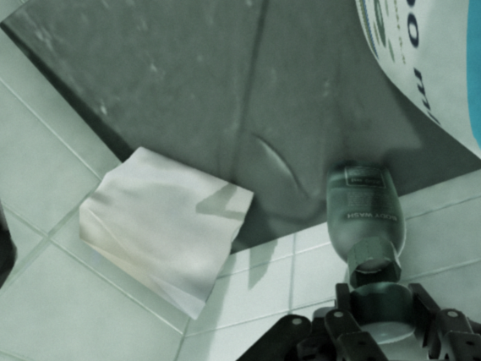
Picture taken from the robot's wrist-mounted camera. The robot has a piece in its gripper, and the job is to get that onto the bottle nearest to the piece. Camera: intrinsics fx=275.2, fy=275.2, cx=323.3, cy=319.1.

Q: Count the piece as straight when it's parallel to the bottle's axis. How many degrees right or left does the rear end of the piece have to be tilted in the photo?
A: 4° right.
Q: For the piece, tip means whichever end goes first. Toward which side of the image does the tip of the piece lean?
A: Right
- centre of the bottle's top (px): [374, 277]
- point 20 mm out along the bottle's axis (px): [379, 300]
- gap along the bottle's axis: 18.6 mm
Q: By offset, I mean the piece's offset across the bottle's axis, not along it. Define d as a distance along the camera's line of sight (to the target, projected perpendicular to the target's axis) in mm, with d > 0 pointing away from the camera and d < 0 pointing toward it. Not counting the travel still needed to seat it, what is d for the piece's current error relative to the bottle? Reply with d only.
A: -1.8
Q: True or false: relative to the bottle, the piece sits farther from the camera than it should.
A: False
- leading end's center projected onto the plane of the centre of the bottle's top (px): [373, 275]
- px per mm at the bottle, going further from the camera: 1.1
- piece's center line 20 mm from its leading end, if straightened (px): [383, 324]
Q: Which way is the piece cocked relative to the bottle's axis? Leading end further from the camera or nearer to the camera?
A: nearer
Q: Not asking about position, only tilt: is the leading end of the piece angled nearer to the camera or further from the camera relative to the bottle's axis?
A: nearer
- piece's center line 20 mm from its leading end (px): [381, 328]
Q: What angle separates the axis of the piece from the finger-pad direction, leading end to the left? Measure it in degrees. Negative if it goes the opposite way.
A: 0
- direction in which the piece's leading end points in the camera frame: [0.00, -0.90, 0.43]
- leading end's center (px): [378, 296]
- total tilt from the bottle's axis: 13°
